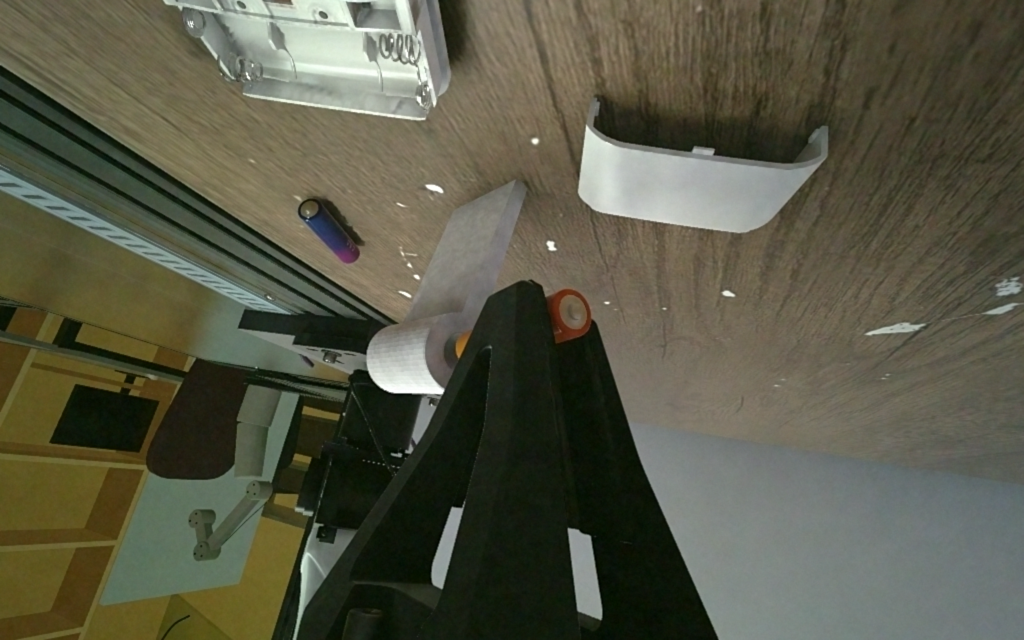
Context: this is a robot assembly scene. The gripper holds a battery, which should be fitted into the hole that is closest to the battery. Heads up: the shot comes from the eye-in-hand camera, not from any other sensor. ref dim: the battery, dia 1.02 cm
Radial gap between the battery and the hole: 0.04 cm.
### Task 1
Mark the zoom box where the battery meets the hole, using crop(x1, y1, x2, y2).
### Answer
crop(410, 310, 510, 410)
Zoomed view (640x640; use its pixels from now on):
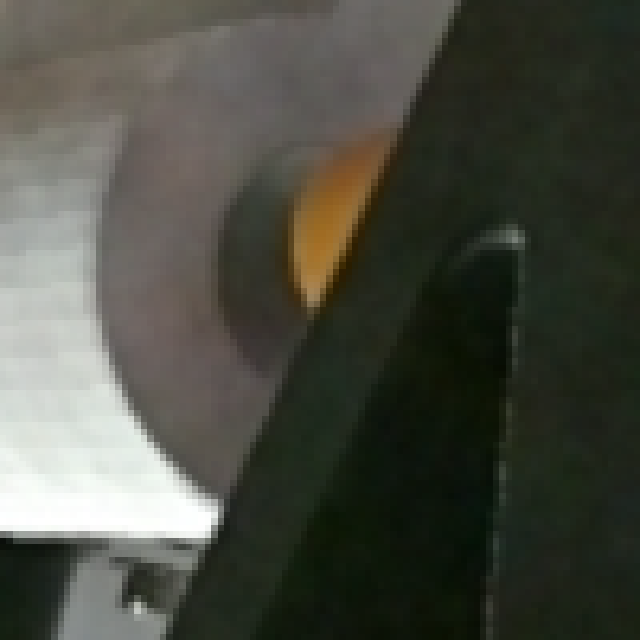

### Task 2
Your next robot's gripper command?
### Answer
Tilt the battery's tail end 7 degrees toward the bottom of the picture and 5 degrees to the far side, pivoting on its leading end. Move the battery 0.6 mm toward the bottom of the picture. Then guide it straight in.

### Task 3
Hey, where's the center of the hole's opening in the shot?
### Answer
[322, 273]

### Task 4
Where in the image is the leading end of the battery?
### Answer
[393, 253]

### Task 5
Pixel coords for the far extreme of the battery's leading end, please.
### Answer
[495, 242]

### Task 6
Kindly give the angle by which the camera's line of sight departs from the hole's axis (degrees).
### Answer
33

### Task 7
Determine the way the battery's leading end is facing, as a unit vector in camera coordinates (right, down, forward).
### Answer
[-0.54, 0.22, 0.81]

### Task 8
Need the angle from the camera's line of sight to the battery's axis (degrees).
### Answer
30

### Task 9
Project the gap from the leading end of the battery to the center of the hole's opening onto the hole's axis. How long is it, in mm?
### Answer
5.1 mm

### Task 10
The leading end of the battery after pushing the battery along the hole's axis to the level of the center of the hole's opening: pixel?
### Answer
[327, 259]

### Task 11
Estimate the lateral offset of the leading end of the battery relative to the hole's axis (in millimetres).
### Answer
0.6
